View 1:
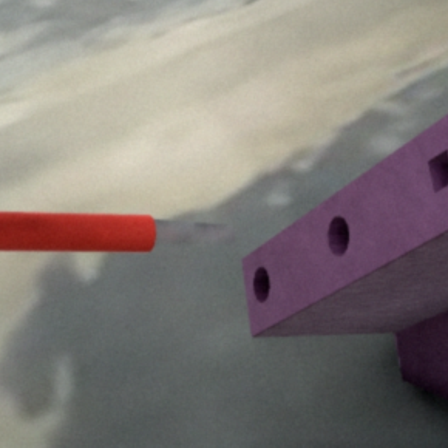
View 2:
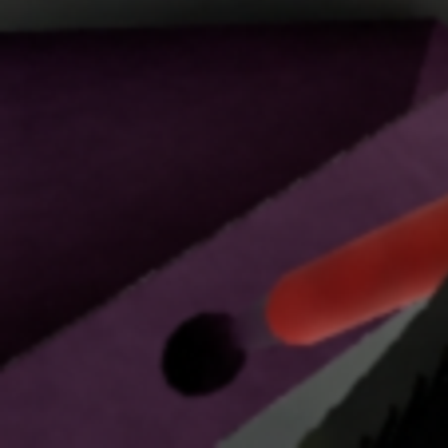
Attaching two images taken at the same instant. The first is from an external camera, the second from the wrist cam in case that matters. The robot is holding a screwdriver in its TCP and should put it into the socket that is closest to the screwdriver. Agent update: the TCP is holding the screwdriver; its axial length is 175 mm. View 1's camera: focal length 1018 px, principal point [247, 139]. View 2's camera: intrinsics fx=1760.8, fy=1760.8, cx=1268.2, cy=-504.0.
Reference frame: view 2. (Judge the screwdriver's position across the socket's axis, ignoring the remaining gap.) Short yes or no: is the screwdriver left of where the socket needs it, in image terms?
Yes
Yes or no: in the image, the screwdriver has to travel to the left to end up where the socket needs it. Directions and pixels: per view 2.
No
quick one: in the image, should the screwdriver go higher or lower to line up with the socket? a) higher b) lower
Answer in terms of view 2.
a
